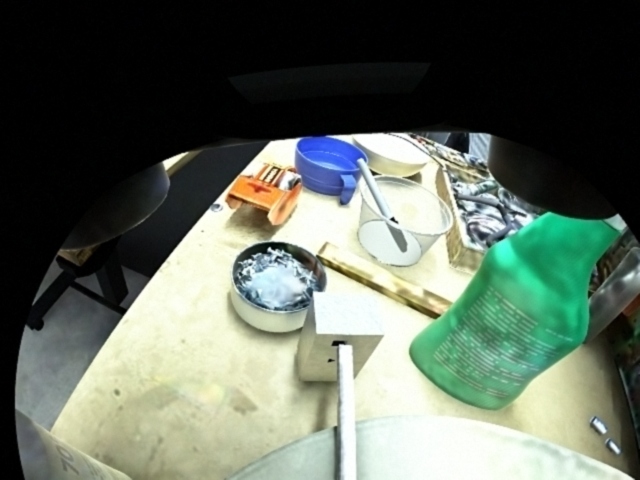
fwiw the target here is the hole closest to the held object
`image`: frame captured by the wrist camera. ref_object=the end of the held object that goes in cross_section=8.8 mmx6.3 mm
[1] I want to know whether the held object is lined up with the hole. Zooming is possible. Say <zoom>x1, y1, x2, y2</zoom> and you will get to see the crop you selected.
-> <zoom>290, 310, 390, 410</zoom>
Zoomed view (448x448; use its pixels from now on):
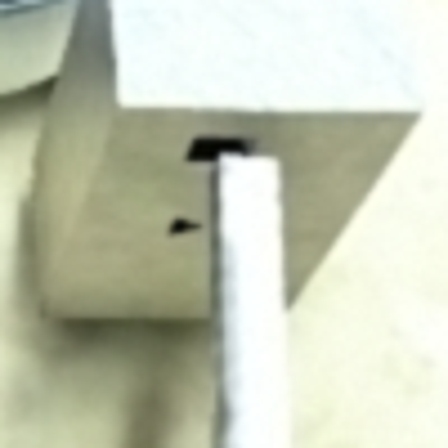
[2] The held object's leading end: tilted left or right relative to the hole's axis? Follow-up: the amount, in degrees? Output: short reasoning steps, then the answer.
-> Leading end at [244, 165]
30 mm back along its center line: [248, 361]
If it were straight, that would be at [271, 360]
The difference has a component of 22.8 px left
At about 7.71 px/mm, that's 22.8 / 7.71 = 3.0 mm
Its back end leans asin(3.0 / 30) = 6° that way, so its leading end points right
Answer: Right, 6°
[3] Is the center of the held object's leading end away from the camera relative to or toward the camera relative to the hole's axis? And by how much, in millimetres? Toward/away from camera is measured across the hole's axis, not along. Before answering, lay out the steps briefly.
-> Leading end at [244, 165], hole at [221, 149]
Gap along the axis ≈ 7.1 mm
Pushed straight in, it lands at [238, 123]
Its miss has a component of 24.3 px toward the camera
Scale that way ≈ 3.35 px/mm
Offset = 24.3 / 3.35 = 7.3 mm
Answer: Toward, 7.3 mm
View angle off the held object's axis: 61°
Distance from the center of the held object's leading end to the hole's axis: 7.8 mm
